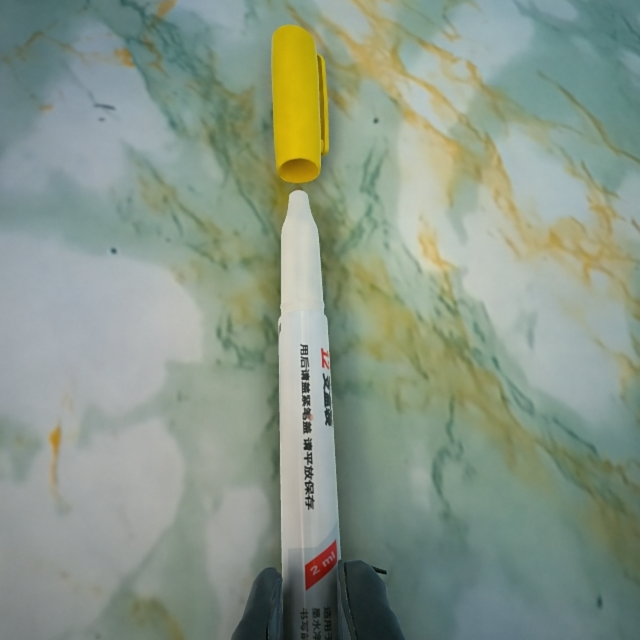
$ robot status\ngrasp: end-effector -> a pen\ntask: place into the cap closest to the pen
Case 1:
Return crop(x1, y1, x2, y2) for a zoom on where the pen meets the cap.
crop(200, 90, 420, 310)
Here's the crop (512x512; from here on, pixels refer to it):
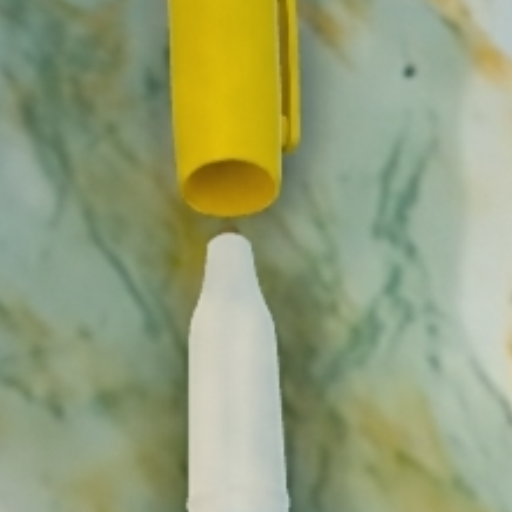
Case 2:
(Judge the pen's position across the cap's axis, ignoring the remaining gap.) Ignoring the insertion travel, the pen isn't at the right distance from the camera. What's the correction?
Move it farther from the camera.
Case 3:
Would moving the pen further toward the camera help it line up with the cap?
No
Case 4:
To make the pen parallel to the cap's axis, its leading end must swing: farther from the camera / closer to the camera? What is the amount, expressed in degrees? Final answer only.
0.9° closer
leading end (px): x=228, y=224
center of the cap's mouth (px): x=229, y=189
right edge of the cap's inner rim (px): x=274, y=187
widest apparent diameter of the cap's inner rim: 90 px
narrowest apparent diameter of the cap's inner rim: 55 px
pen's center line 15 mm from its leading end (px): x=233, y=358
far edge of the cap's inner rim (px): x=230, y=215
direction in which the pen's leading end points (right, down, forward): [-0.04, -0.92, 0.38]
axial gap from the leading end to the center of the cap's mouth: 8.5 mm
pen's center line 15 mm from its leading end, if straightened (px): x=233, y=359
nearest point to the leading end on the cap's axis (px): x=232, y=259
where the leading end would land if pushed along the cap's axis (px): x=225, y=151
